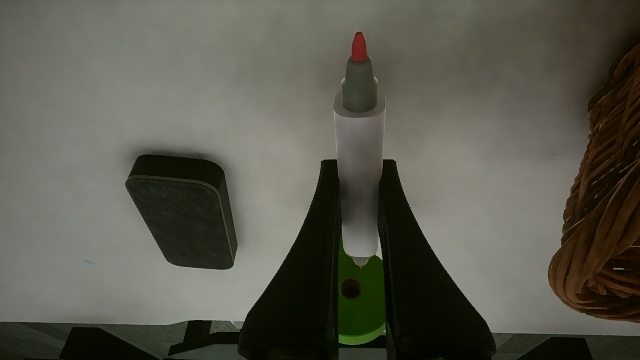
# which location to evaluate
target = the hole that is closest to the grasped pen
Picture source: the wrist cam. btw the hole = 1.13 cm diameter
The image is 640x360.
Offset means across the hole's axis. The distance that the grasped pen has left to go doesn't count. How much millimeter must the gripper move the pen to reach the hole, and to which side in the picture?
5.6 mm to the left
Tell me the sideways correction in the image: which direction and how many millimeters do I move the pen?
Left, 5.6 mm
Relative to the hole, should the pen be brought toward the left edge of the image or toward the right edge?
It should be brought toward the left edge.
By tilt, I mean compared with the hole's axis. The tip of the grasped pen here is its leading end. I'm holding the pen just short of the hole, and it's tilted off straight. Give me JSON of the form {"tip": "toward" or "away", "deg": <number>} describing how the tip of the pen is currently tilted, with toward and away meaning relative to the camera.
{"tip": "toward", "deg": 6}
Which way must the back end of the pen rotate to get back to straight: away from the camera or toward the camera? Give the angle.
Toward the camera, 6°
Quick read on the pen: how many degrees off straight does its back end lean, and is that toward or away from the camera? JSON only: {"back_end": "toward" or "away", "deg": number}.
{"back_end": "away", "deg": 6}
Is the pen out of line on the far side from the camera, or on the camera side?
On the far side from the camera, 2.4 mm.
